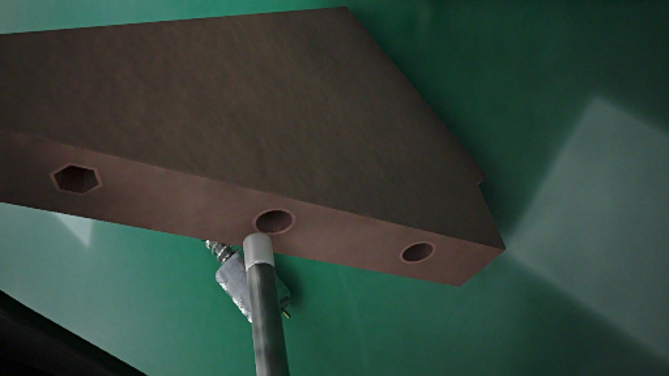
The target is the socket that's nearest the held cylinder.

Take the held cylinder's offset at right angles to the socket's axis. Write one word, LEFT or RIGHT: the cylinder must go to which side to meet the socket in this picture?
RIGHT
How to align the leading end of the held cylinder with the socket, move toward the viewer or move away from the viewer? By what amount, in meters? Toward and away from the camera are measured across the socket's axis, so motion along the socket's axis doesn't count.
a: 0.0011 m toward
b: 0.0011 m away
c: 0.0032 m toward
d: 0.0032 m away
c
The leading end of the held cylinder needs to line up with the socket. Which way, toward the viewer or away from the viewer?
Toward
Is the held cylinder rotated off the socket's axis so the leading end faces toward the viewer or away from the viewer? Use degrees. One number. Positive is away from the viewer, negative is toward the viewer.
4
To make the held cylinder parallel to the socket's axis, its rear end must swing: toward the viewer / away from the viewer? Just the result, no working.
Away
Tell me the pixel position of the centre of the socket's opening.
(274, 221)
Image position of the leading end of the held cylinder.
(257, 240)
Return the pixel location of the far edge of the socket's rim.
(275, 232)
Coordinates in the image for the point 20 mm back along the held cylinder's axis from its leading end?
(264, 303)
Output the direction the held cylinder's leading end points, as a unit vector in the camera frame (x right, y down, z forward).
[-0.18, -0.72, 0.68]
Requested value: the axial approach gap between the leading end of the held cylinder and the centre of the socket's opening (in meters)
0.0026
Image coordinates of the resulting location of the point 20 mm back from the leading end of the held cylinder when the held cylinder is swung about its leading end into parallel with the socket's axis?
(266, 306)
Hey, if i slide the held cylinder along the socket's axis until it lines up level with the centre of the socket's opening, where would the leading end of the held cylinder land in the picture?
(255, 232)
